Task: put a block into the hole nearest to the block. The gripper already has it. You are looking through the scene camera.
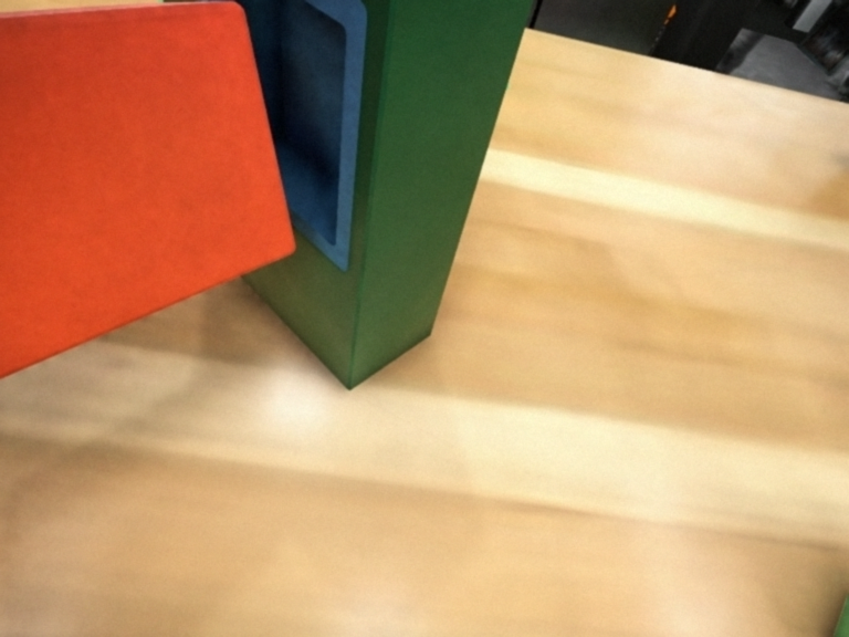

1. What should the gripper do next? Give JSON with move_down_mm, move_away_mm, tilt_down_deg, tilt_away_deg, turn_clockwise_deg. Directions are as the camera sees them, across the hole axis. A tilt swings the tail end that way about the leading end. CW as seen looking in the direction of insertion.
{"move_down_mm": -1.6, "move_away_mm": -6.4, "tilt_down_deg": 1, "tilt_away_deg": 0, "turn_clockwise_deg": 19}
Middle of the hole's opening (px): (272,105)
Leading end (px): (222,127)
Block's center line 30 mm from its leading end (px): (30,171)
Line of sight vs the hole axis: 62°
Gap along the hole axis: 8 mm
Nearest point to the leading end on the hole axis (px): (233,114)
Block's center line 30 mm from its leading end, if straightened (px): (32,175)
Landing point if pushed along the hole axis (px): (260,118)
